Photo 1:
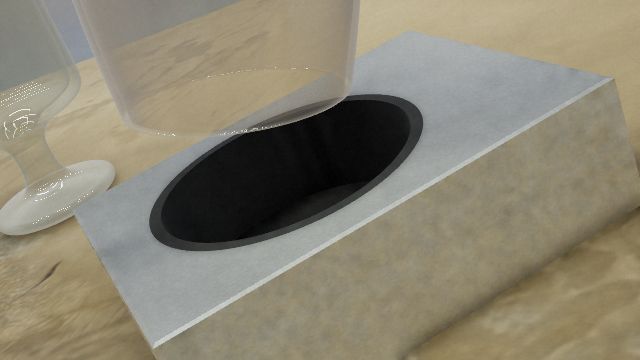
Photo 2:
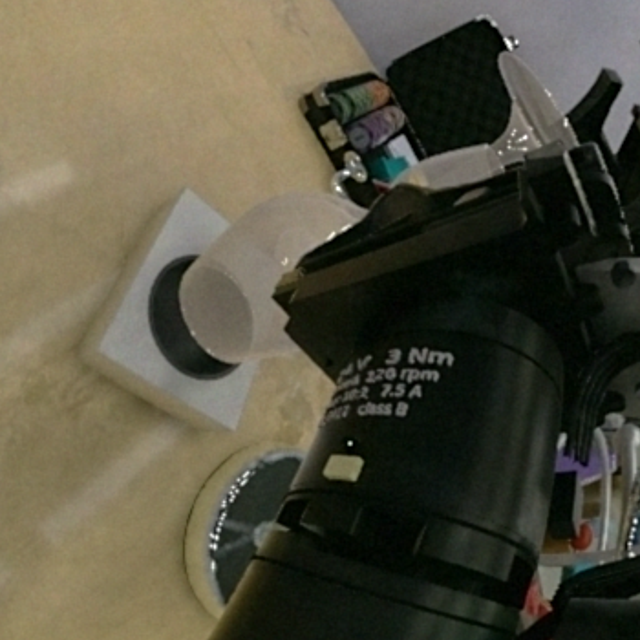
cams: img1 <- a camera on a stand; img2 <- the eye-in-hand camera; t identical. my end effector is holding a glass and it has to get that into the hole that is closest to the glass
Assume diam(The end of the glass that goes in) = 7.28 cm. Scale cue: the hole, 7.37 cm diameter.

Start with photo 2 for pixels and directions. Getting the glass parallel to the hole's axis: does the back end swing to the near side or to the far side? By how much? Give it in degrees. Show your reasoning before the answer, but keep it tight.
Leading end at [220, 312]
50 mm back along its center line: [287, 275]
If it were straight, that would be at [281, 292]
The difference has a component of 13.1 px to the far side
At about 1.3 px/mm, that's 13.1 / 1.3 = 10.1 mm
Its back end leans asin(10.1 / 50) = 12° that way, so its leading end points to the near side
=> 12° to the near side
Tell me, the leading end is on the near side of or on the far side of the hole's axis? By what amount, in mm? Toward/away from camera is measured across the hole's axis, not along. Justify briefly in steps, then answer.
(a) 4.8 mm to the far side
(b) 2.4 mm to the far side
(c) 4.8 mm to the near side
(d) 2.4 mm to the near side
Photo 2: leading end at [220, 312], hole at [204, 316]
Photo 1: leading end at [238, 100], hole at [283, 164]
Let g be the gap along the axis, d the offset away from photo 2's camera, and s the offset downward in photo 2
s ≈ 0.7 mm
In photo 2 it looks 9.6 mm out along the axis: 0.61 g + 0.79 d = 9.6
In photo 1 it looks 20.8 mm out along the axis: 0.92 g - 0.18 d - 0.33 s = 20.8
Solving: g = 21.9 mm, d = -4.8 mm
=> c
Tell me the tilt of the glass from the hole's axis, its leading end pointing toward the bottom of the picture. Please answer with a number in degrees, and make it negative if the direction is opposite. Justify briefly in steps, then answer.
Leading end at [220, 312]
50 mm back along its center line: [287, 275]
If it were straight, that would be at [281, 292]
The difference has a component of 15.2 px toward the top of the picture
At about 1.97 px/mm, that's 15.2 / 1.97 = 7.7 mm
Its back end leans asin(7.7 / 50) = 9° that way, so its leading end points toward the bottom of the picture
=> 9
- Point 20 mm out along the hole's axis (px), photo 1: [255, 101]
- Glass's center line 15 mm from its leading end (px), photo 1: [229, 45]
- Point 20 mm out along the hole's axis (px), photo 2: [224, 310]
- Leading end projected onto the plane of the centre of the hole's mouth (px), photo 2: [199, 319]
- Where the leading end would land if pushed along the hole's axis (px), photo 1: [268, 169]
